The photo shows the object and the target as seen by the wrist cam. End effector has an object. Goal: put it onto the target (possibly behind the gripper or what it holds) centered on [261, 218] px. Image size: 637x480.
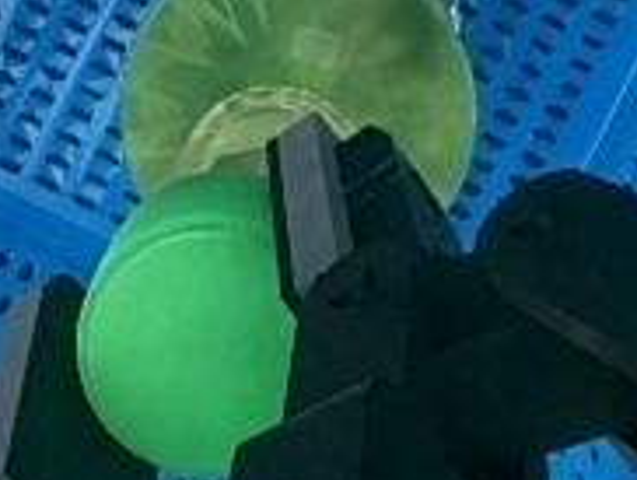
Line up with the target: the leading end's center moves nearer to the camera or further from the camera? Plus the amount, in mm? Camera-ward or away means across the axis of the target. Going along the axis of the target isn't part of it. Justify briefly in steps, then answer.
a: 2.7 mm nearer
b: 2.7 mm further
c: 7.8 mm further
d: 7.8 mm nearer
Leading end at [229, 294], target at [261, 218]
Gap along the axis ≈ 38.2 mm
Pushed straight on, it lands at [263, 199]
Its miss has a component of 18.3 px nearer to the camera
Scale that way ≈ 6.69 px/mm
Offset = 18.3 / 6.69 = 2.7 mm
Answer: b
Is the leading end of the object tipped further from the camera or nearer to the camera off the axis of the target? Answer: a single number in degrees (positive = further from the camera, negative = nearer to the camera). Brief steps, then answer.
Leading end at [229, 294]
10 mm back along its center line: [218, 324]
If it were straight, that would be at [218, 326]
The difference has a component of 1.3 px nearer to the camera
At about 8.51 px/mm, that's 1.3 / 8.51 = 0.2 mm
Its tail end leans asin(0.2 / 10) = 1° that way, so its leading end points further from the camera
Answer: +1
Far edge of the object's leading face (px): [189, 410]
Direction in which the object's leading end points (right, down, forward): [0.04, -0.07, 1.00]
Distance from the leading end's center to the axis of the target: 2.8 mm
